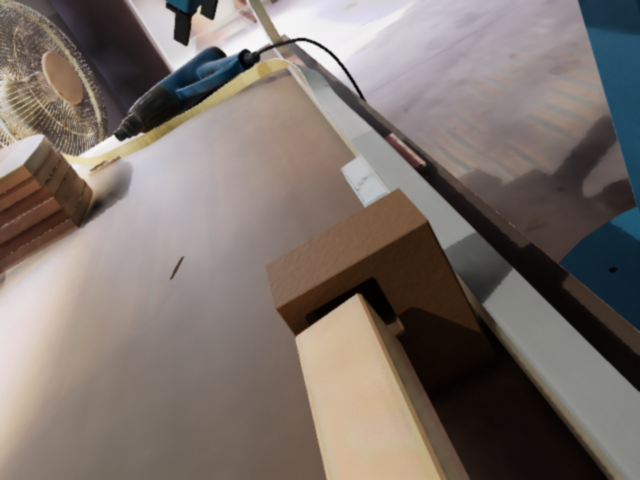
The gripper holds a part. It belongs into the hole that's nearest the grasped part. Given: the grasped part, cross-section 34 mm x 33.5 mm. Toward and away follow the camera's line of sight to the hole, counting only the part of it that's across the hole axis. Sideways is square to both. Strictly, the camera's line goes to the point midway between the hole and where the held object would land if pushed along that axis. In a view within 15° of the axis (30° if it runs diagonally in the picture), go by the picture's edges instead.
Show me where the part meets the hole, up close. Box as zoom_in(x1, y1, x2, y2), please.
zoom_in(230, 140, 570, 480)
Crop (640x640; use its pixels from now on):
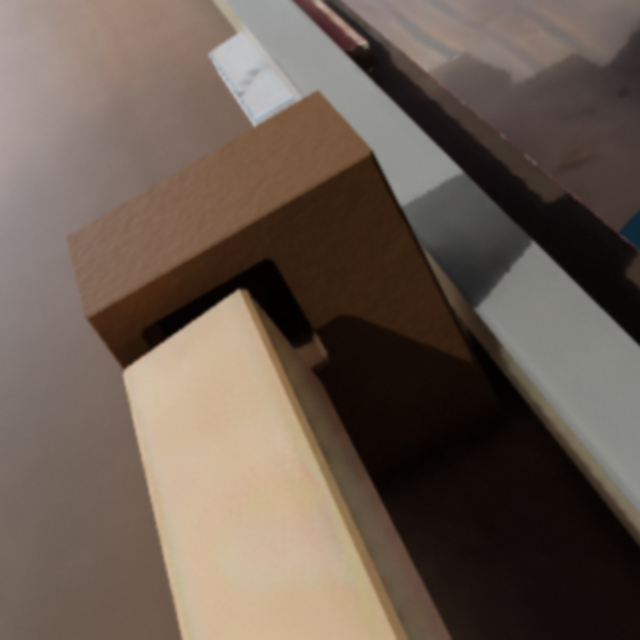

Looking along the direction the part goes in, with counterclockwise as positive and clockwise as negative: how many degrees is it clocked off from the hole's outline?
6.6°

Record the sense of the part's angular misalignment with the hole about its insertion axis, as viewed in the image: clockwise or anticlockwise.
anticlockwise

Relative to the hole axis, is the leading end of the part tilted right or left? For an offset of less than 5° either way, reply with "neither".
neither

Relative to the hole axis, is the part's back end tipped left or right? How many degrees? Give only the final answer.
Left, 1.1°

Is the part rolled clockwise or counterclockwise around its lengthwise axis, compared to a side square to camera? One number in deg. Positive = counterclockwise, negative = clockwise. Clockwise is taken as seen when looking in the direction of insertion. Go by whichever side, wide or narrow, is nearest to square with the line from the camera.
17.1

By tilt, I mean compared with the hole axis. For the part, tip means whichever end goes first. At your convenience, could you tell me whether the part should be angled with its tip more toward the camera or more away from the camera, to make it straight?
Toward

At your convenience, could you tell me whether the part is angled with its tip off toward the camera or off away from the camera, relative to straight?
Away

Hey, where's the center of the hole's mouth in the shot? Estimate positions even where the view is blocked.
(238, 347)

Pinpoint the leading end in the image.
(223, 377)

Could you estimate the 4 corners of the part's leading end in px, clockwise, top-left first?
(119, 370), (242, 284), (322, 383), (205, 464)

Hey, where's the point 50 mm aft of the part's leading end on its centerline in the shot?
(277, 524)

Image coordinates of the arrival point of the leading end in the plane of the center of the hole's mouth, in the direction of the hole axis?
(213, 354)

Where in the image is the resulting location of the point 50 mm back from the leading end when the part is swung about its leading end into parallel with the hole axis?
(284, 527)
